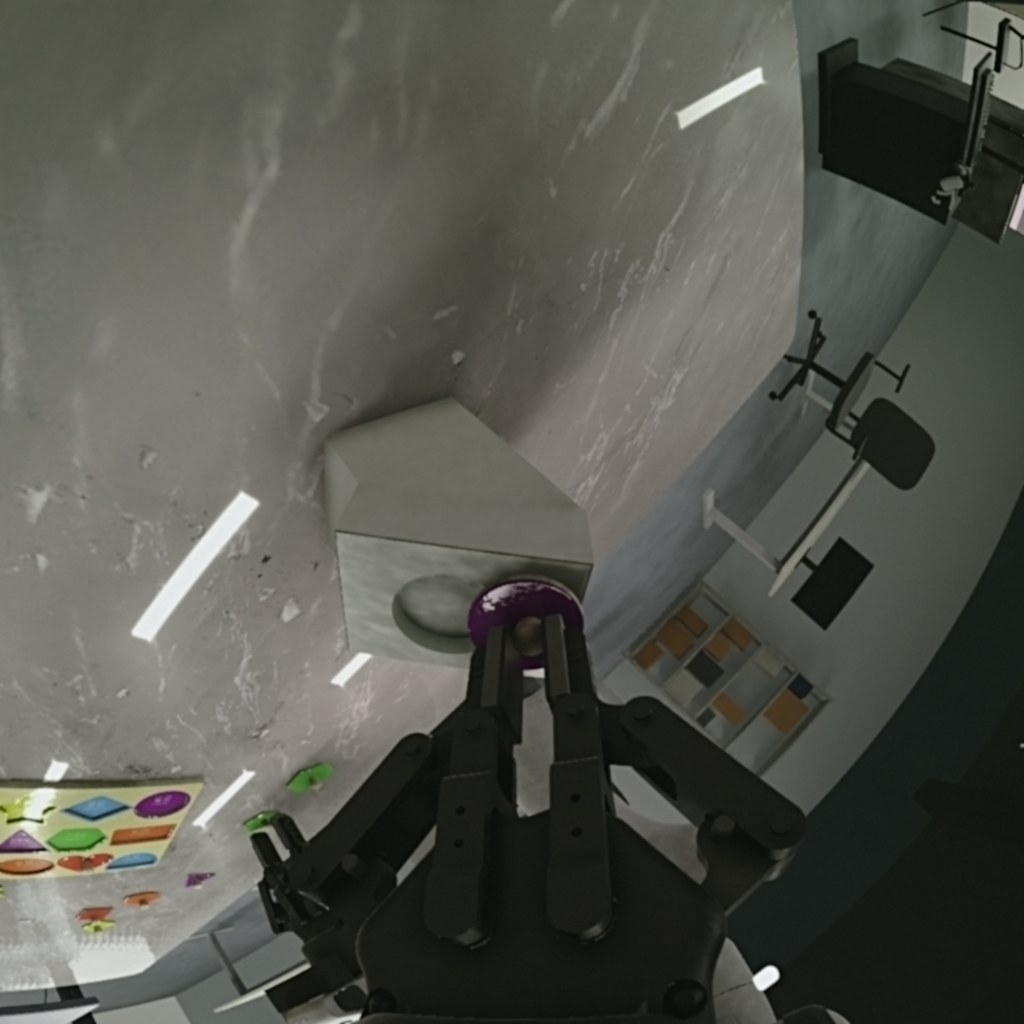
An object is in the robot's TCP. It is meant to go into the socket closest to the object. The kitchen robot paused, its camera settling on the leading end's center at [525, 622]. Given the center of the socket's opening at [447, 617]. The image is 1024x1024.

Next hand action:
Swing the object's rear end 9° away from the camera, pivoting on its leading end. Move the object 29 mm left and 5 mm away from the camera. Then slide it straight in.
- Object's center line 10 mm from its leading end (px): [525, 639]
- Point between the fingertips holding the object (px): [532, 652]
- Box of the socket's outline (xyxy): [391, 574, 505, 654]
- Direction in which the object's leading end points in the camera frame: [0.05, -0.42, 0.91]
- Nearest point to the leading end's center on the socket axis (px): [446, 624]
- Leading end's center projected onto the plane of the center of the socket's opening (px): [525, 615]
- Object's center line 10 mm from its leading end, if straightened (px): [525, 642]
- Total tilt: 9°
